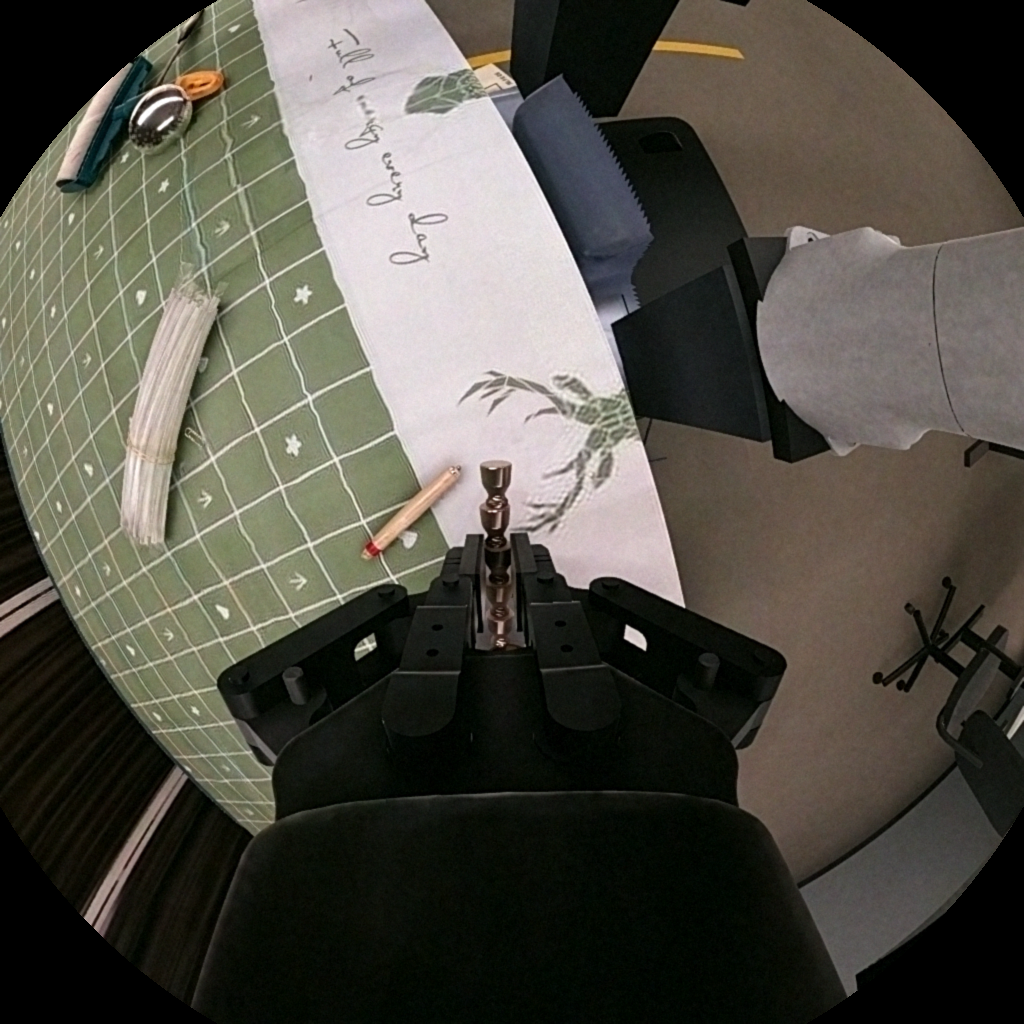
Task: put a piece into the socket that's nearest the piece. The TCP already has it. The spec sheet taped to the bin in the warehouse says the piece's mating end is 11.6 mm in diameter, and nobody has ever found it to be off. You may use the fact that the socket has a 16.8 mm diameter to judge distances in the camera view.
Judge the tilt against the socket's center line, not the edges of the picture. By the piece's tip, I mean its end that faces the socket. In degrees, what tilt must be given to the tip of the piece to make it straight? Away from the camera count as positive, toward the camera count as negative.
-3.3°
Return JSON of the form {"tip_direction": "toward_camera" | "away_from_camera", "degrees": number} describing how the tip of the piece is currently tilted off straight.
{"tip_direction": "away_from_camera", "degrees": 3.3}
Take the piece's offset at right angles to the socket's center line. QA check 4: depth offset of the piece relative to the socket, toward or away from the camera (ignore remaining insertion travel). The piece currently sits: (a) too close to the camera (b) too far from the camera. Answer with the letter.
b
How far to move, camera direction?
3.4 mm toward the camera.
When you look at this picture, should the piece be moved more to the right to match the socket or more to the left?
right
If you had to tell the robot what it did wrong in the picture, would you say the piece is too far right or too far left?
I'd say it's too far left.
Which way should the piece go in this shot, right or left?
It should go right.
